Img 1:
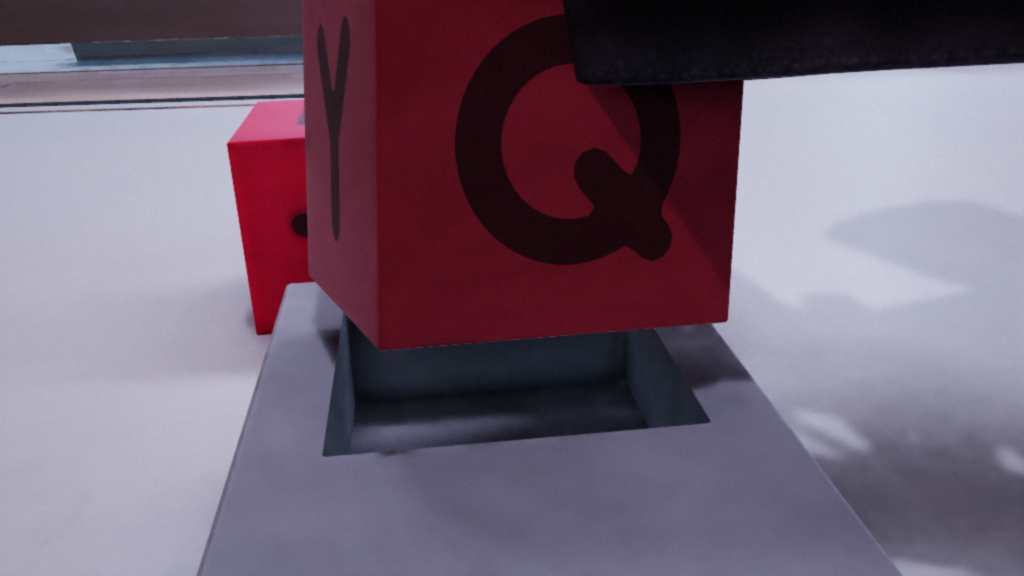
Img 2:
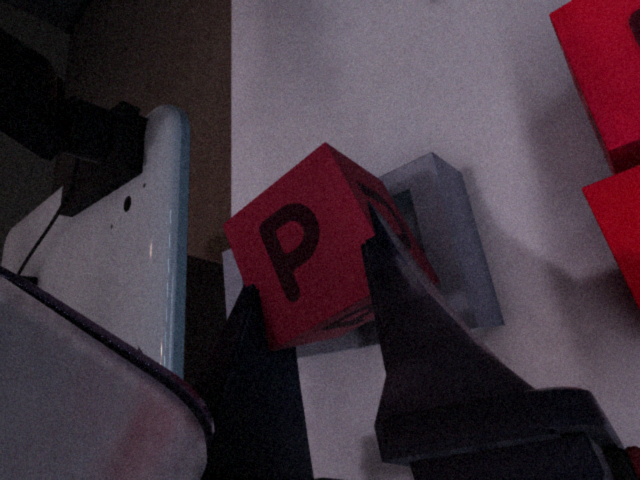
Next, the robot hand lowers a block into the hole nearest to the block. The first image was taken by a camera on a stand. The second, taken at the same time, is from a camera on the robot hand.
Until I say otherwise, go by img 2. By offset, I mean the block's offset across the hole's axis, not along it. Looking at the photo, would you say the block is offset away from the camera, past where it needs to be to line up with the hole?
No
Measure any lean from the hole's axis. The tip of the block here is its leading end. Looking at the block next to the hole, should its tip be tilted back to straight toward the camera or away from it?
Its tip should be tilted back toward the camera.
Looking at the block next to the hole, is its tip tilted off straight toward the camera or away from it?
Its tip is tilted off away from the camera.
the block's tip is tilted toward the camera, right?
no
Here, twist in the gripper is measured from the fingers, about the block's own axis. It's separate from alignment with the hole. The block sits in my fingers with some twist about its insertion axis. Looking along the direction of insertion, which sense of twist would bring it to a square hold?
Clockwise
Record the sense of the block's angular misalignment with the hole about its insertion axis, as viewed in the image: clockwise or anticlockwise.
anticlockwise
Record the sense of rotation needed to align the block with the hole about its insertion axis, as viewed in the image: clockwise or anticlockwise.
clockwise
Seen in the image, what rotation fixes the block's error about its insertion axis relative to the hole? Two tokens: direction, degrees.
clockwise 15
